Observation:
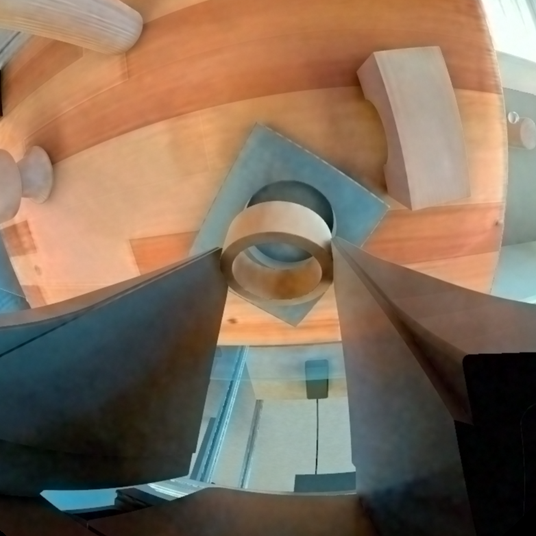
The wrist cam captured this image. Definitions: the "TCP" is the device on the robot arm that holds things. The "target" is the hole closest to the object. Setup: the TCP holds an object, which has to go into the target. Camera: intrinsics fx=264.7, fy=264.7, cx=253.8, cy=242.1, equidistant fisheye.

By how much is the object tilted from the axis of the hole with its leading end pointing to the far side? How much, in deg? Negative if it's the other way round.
-23
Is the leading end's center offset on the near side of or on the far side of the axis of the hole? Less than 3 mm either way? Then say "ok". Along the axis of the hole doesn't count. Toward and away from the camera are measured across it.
ok
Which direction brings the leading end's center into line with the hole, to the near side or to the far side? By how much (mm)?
near side, 2 mm
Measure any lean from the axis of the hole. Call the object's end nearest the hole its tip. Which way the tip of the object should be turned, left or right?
It should be turned to the right.
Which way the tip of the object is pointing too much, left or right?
It points too much to the left.
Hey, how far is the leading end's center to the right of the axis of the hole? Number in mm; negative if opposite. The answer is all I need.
-3
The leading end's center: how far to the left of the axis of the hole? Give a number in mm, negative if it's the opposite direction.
3
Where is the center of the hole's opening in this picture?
[288, 228]
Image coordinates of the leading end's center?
[279, 243]
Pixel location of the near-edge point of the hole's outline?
[295, 180]
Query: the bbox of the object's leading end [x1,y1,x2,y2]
[227, 200, 331, 276]
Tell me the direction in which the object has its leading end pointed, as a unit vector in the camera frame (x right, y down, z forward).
[0.13, -0.70, 0.70]
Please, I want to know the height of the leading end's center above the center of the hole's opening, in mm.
13 mm
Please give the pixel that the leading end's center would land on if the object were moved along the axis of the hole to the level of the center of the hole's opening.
[281, 232]
